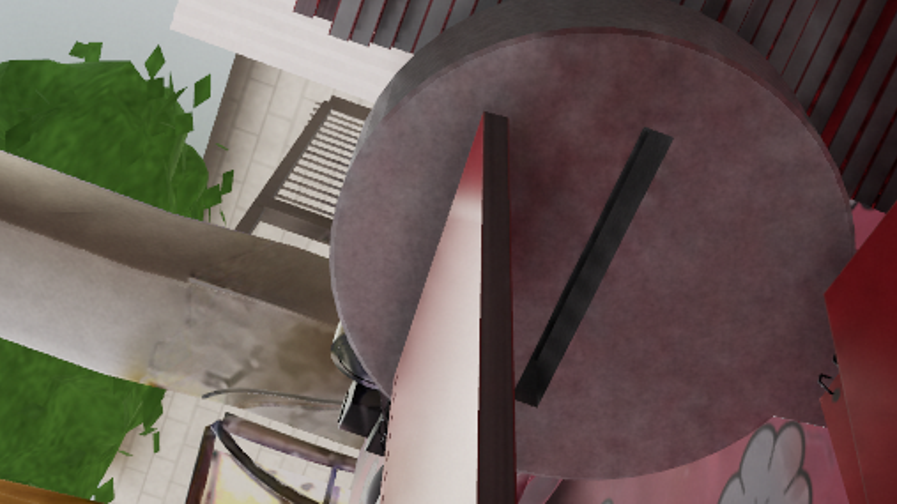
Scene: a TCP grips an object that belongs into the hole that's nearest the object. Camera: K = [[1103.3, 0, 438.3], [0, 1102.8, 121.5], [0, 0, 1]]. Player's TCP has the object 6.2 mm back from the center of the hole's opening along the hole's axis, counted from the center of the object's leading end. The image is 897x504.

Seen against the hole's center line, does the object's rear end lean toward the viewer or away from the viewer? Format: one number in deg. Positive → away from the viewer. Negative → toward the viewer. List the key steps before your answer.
Leading end at (447, 256)
50 mm back along its center line: (437, 408)
If it were straight, that would be at (430, 386)
The difference has a component of 22.5 px away from the viewer
At about 4.2 px/mm, that's 22.5 / 4.2 = 5.4 mm
Its rear end leans asin(5.4 / 50) = 6° that way, so its leading end points toward the viewer
=> 6
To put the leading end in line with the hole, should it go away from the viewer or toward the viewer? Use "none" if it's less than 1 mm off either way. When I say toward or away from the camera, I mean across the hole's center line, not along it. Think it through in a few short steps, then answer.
Leading end at (447, 256), hole at (587, 275)
Gap along the axis ≈ 6.2 mm
Pushed straight in, it lands at (448, 243)
Its miss has a component of 29.6 px toward the viewer
Scale that way ≈ 3.6 px/mm
Offset = 29.6 / 3.6 = 8.2 mm
=> away
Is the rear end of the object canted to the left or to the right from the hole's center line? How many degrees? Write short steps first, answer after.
Leading end at (447, 256)
50 mm back along its center line: (437, 408)
If it were straight, that would be at (430, 386)
The difference has a component of 5.9 px to the right
At about 5.1 px/mm, that's 5.9 / 5.1 = 1.2 mm
Its rear end leans asin(1.2 / 50) = 1° that way, so its leading end points to the left
=> right, 1°
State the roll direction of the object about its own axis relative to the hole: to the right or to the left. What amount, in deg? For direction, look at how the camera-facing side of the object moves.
left, 5°
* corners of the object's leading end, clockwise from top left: (483, 111), (508, 117), (415, 381), (394, 376)
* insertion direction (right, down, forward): [0.07, -0.39, 0.92]
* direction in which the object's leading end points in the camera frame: [0.04, -0.49, 0.87]
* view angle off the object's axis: 36°
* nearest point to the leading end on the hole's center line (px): (588, 289)
